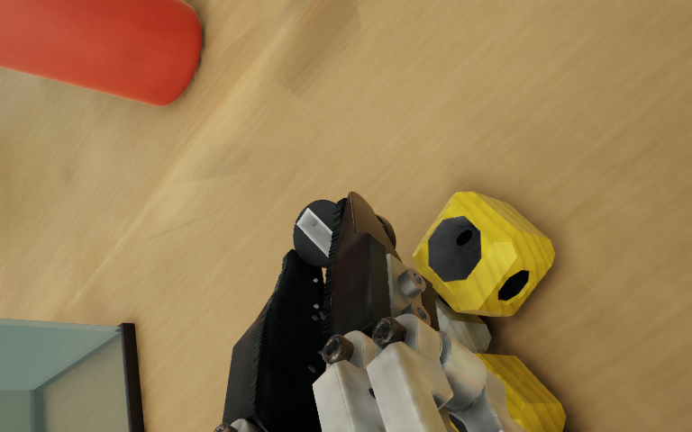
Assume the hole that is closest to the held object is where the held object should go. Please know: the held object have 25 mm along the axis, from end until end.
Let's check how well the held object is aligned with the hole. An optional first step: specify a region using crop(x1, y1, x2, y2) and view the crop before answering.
crop(210, 80, 530, 400)
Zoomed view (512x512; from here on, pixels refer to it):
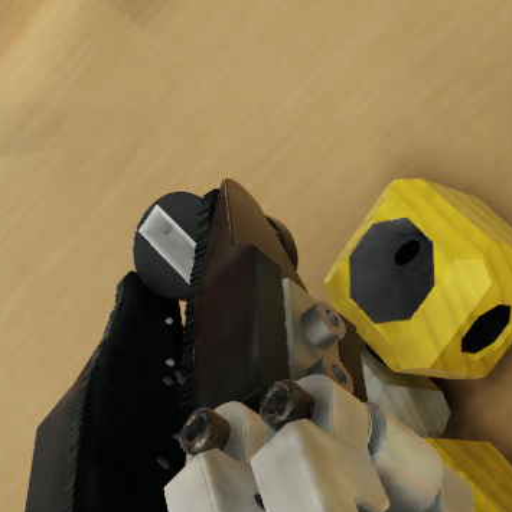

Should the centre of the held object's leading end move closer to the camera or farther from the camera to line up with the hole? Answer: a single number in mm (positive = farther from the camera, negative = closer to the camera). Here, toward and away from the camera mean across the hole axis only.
-16.1

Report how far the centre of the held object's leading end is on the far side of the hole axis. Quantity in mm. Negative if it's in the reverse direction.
16.1

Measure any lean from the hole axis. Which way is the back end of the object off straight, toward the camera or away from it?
Toward the camera, by 10°.

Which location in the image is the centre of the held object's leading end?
[261, 263]

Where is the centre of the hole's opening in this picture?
[389, 269]

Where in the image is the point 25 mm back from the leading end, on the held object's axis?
[175, 245]

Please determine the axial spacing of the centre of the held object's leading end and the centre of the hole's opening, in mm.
14.8 mm

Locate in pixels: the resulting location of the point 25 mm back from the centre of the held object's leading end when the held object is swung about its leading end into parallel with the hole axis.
[156, 241]

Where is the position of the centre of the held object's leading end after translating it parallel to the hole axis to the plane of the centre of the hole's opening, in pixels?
[315, 275]
